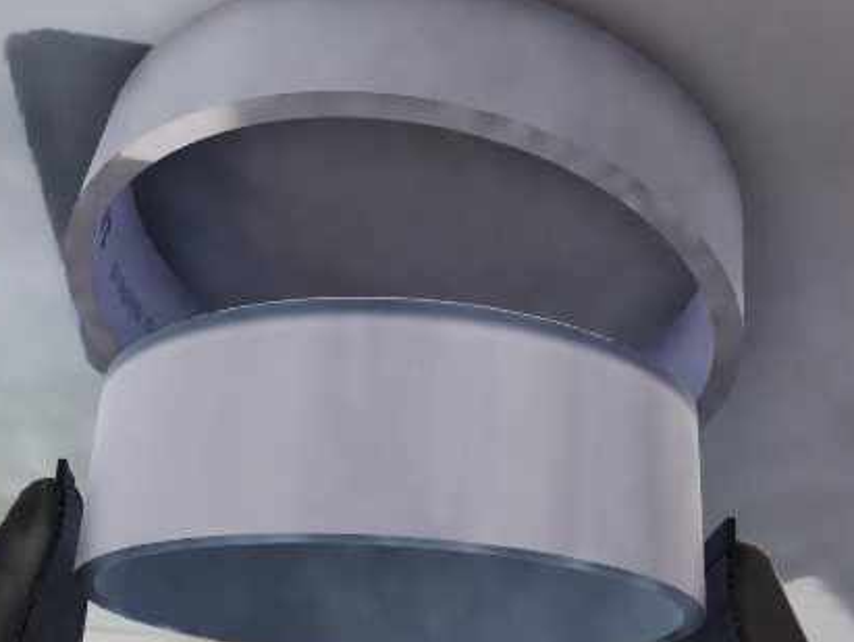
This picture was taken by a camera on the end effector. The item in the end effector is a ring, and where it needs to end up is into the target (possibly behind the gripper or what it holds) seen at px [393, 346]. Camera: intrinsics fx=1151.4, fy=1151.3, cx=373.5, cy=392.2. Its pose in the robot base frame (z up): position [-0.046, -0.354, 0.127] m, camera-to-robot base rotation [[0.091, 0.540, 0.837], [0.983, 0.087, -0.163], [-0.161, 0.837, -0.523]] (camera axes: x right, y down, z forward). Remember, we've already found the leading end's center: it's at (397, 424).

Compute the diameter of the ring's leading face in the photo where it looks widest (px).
592
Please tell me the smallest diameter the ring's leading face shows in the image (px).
208
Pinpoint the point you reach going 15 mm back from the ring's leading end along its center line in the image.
(389, 565)
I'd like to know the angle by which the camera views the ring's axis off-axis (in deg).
70
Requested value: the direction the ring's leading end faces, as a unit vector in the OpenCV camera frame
[0.06, -0.93, 0.37]
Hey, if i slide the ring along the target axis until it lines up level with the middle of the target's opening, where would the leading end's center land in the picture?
(410, 346)
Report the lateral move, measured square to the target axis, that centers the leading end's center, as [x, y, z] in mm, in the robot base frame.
[0.3, -2.0, 0.0]
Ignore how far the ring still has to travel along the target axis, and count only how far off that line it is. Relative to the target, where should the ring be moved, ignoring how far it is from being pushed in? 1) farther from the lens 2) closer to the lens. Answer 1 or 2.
1
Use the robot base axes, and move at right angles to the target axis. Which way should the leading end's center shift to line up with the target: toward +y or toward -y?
-y
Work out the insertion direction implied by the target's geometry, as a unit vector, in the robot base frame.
[0.00, 0.00, -1.00]
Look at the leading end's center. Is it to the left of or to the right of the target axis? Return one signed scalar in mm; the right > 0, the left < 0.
2
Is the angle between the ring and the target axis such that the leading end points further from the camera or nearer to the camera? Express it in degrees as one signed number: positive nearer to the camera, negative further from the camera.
10
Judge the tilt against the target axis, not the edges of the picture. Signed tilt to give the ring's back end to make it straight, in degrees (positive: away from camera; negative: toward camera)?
-10°
